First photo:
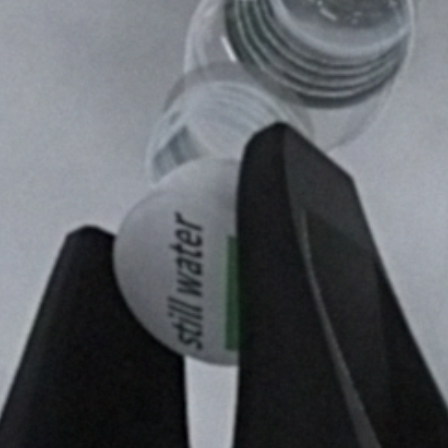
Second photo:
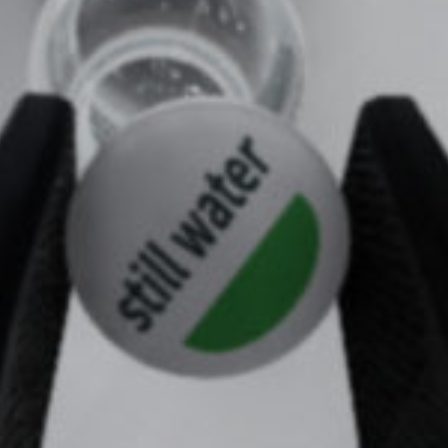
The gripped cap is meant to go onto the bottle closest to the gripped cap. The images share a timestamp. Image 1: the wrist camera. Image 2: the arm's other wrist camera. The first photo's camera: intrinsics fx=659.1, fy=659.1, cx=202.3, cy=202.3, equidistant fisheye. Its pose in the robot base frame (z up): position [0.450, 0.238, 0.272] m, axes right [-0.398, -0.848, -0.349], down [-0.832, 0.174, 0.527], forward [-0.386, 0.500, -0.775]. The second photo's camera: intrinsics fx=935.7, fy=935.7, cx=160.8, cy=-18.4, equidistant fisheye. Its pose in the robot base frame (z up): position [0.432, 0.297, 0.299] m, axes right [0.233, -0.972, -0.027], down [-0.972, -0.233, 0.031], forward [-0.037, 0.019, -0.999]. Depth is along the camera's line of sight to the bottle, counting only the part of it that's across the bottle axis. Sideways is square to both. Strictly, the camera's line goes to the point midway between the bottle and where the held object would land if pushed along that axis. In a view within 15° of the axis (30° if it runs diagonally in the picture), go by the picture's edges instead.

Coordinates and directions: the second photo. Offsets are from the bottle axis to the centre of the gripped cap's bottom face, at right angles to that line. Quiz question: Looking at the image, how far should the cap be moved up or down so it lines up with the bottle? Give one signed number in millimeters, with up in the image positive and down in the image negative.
+7.8 mm
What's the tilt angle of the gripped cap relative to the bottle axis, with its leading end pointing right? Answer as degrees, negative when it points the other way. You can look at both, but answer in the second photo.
0.4
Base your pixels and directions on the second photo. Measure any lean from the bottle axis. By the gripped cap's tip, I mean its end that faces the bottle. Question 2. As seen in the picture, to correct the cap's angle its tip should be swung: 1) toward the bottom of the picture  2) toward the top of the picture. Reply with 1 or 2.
2
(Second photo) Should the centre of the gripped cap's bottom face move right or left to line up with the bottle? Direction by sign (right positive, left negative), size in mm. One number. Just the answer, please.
-6.3
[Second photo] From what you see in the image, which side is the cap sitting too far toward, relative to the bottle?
The right
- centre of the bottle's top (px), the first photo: [205, 181]
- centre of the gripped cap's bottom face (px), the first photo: [232, 247]
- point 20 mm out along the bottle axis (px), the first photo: [161, 245]
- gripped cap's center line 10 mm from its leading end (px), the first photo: [206, 279]
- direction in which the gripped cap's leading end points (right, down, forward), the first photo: [0.43, -0.42, 0.80]
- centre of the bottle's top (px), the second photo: [156, 139]
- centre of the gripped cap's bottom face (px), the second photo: [206, 226]
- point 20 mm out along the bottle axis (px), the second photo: [151, 175]
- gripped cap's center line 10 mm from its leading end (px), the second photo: [207, 241]
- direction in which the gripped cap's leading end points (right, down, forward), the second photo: [0.03, 0.10, 0.99]
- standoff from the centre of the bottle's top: 14.1 mm
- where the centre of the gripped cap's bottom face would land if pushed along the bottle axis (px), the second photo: [204, 196]
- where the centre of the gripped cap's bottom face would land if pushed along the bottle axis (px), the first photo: [257, 201]
